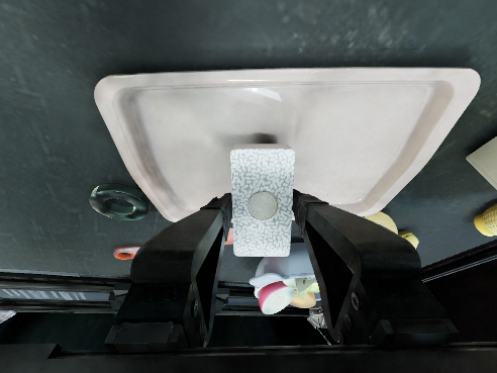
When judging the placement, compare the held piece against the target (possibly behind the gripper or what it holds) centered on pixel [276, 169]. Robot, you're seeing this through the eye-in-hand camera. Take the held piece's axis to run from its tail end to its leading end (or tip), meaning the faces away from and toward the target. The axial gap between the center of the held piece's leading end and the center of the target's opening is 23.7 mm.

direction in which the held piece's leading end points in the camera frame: [0.01, -0.28, 0.96]
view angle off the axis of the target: 48 degrees
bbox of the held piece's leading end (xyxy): [234, 143, 289, 239]

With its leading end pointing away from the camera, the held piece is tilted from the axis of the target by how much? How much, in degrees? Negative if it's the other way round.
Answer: 33

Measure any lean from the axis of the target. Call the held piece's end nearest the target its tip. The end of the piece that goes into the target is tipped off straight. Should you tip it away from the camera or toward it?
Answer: toward

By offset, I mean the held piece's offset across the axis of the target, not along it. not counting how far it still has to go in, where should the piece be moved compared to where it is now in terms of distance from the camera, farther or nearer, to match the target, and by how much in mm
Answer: farther, 2 mm

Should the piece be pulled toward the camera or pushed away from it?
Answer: pushed
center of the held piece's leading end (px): (261, 194)
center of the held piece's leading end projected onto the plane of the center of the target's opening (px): (259, 169)
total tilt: 33 degrees
